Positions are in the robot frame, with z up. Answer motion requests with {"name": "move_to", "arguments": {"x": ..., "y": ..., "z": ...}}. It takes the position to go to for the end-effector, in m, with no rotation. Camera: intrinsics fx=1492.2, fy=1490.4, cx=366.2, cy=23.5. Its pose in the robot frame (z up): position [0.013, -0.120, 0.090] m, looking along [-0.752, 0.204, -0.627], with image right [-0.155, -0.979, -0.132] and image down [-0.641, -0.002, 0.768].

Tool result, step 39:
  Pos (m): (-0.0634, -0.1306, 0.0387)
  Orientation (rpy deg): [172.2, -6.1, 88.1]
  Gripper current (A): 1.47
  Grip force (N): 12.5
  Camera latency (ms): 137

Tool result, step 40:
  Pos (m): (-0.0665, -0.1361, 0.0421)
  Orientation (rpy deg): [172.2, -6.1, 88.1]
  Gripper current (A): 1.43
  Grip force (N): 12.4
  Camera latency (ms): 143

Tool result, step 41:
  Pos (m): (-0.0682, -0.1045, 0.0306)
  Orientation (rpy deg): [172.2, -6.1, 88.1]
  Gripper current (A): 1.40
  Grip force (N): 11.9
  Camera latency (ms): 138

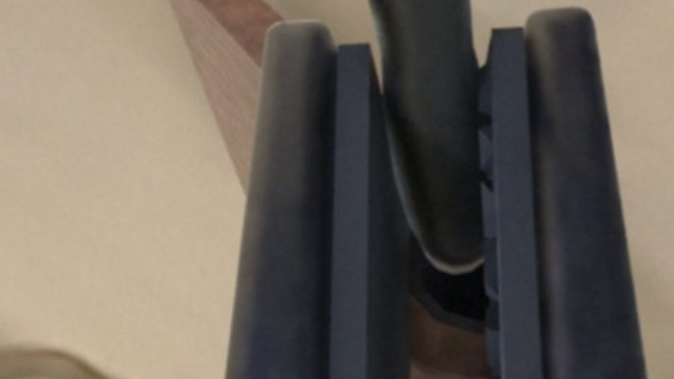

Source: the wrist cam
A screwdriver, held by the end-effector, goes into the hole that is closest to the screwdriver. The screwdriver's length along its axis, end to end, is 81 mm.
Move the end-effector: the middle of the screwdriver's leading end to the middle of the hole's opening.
{"name": "move_to", "arguments": {"x": -0.0710, "y": -0.1065, "z": 0.0299}}
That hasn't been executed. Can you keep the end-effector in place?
{"name": "move_to", "arguments": {"x": -0.0682, "y": -0.1045, "z": 0.0306}}
